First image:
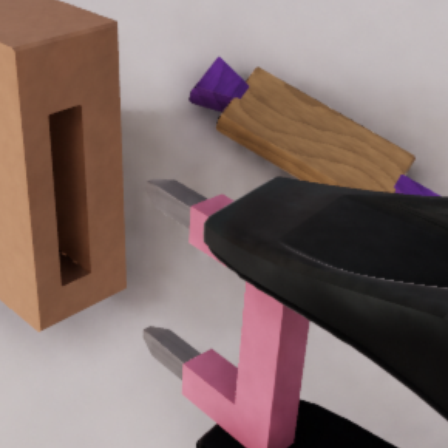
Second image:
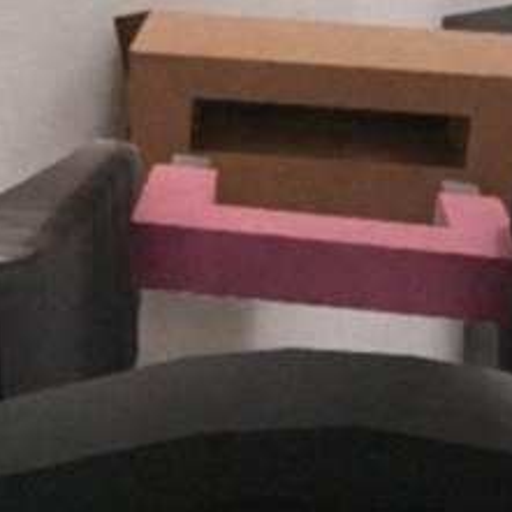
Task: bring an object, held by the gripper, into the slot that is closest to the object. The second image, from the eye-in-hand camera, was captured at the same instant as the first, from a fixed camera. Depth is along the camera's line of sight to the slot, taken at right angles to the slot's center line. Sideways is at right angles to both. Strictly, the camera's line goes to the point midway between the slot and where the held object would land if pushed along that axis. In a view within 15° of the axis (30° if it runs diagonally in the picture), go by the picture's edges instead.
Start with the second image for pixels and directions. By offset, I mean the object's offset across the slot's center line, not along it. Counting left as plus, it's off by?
2.0 mm
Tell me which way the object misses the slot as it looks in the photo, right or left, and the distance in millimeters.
Left, 2.0 millimeters
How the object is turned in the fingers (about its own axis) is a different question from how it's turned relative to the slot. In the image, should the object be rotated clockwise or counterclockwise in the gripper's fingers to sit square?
counterclockwise
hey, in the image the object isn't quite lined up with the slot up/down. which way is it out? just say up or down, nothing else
up
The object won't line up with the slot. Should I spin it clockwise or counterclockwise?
Spin it 2° counterclockwise.
